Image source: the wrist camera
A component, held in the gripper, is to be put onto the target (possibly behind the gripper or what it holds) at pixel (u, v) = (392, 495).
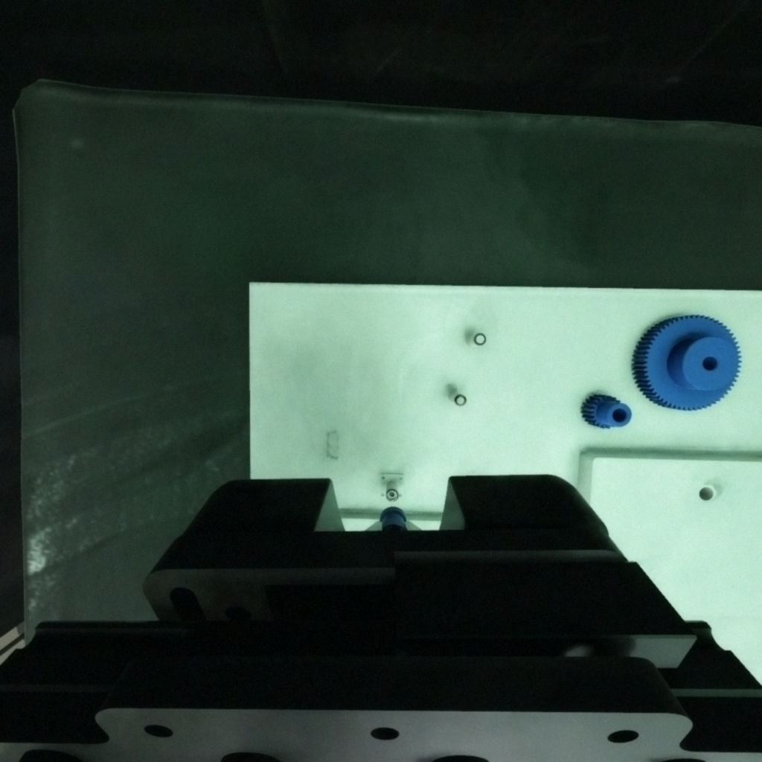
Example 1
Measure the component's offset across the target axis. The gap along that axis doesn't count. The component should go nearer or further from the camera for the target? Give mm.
Further, 4 mm.
